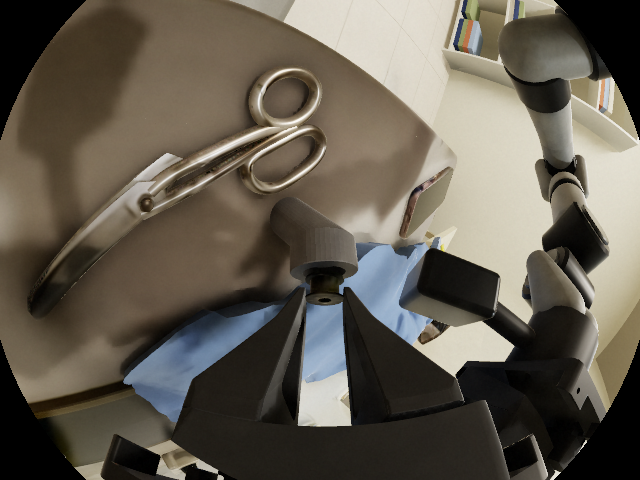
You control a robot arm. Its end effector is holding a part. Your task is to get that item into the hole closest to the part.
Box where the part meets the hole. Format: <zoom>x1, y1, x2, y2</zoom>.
<zoom>250, 240, 350, 340</zoom>
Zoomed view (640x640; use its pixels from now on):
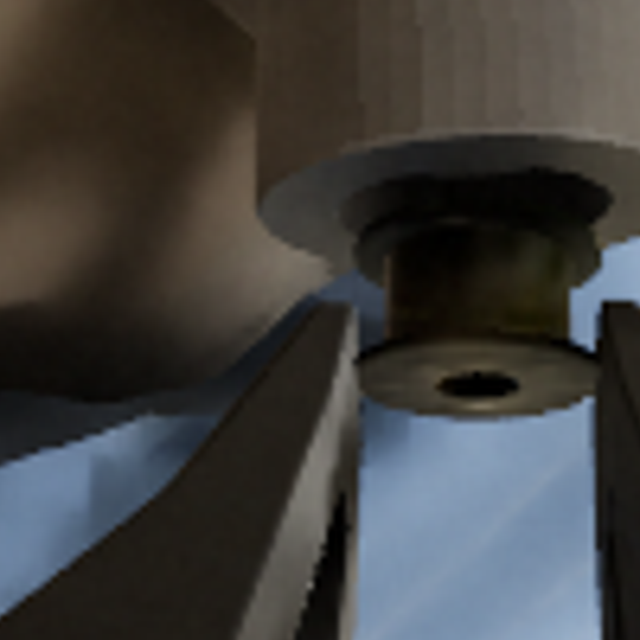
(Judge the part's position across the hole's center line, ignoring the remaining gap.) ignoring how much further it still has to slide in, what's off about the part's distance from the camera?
it's too far
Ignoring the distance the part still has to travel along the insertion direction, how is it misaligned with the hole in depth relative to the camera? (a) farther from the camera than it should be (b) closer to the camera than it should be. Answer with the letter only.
a
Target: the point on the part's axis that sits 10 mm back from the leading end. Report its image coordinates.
(478, 365)
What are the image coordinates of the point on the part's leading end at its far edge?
(480, 297)
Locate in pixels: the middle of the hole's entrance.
(475, 212)
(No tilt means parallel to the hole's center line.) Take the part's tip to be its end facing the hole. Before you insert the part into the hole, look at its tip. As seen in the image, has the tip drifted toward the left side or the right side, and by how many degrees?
The right side, 3.1 degrees
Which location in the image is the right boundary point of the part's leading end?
(603, 249)
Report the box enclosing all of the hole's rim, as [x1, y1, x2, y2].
[337, 165, 611, 251]
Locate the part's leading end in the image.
(478, 250)
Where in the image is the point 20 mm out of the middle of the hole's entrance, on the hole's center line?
(488, 456)
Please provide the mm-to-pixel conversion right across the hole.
12.4
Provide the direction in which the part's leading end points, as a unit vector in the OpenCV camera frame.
[0.01, -0.84, 0.55]
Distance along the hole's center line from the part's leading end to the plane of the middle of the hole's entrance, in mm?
2.5 mm
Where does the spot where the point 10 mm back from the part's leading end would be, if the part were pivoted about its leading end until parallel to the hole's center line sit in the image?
(485, 369)
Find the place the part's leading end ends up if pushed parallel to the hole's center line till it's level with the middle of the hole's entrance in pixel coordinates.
(477, 221)
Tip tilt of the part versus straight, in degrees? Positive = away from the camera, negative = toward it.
+7.3°
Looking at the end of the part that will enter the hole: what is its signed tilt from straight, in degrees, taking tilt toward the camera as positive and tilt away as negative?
-7.3°
